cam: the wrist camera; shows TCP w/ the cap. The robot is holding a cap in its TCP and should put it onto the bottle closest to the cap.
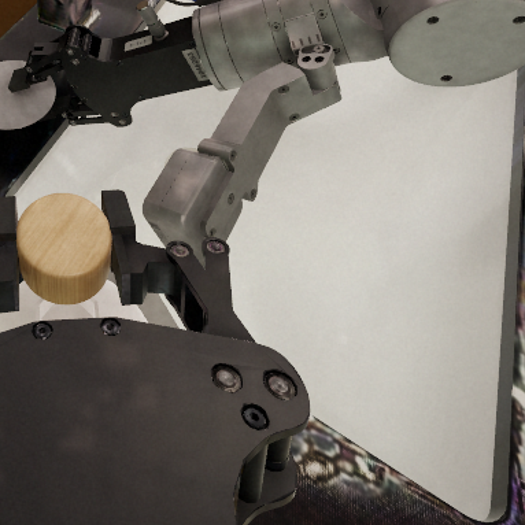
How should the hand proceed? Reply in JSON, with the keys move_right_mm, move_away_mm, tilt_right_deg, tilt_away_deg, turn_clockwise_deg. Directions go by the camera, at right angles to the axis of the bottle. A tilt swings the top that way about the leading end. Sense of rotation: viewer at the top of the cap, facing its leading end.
{"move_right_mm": 0.1, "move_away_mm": -7.0, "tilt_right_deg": -1, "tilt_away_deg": -6, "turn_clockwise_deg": 0}
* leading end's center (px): (64, 259)
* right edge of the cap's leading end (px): (109, 259)
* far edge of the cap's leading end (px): (62, 219)
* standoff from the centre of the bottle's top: 30.5 mm
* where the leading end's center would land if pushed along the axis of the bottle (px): (66, 295)
